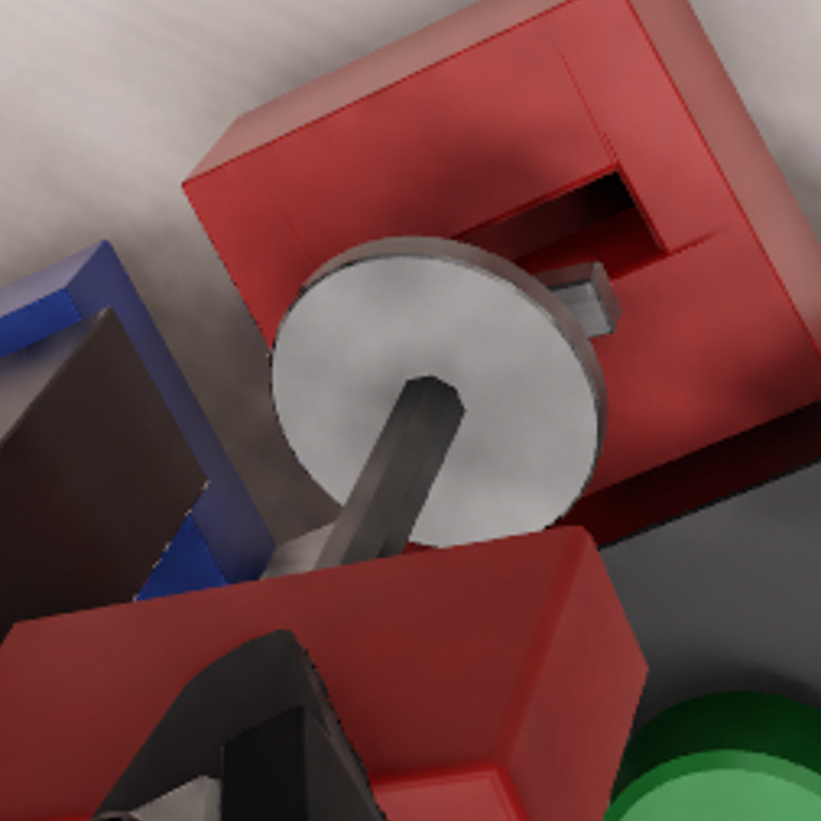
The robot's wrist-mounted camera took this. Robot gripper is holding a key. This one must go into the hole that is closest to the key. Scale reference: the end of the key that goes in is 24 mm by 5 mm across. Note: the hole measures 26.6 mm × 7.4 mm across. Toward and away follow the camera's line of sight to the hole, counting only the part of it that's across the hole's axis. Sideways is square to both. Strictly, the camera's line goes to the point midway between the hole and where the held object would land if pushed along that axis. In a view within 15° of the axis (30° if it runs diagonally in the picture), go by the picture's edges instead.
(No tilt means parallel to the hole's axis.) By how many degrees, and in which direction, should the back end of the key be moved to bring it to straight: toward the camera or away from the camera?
10°, toward the camera
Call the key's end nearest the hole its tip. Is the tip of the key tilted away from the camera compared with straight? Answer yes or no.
no
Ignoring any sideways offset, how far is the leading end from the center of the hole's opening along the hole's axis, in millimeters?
6.2 mm
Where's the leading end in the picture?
(479, 303)
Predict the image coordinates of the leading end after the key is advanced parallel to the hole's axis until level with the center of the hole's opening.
(493, 276)
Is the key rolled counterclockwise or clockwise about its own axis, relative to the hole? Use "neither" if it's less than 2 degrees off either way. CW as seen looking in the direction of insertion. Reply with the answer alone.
clockwise
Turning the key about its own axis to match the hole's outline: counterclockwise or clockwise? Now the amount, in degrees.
counterclockwise, 8 degrees
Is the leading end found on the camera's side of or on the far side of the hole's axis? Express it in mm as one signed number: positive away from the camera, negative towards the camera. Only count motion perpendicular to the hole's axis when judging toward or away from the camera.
+0.2
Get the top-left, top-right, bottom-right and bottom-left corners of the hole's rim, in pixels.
(333, 296), (617, 169), (662, 252), (377, 376)
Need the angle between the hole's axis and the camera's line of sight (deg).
23 degrees
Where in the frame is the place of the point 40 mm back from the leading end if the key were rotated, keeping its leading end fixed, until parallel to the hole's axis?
(373, 523)
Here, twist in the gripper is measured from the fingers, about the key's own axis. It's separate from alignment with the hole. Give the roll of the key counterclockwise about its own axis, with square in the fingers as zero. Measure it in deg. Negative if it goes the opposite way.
-7
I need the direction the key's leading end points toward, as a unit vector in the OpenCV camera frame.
[0.33, -0.35, 0.88]
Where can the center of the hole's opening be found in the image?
(494, 274)
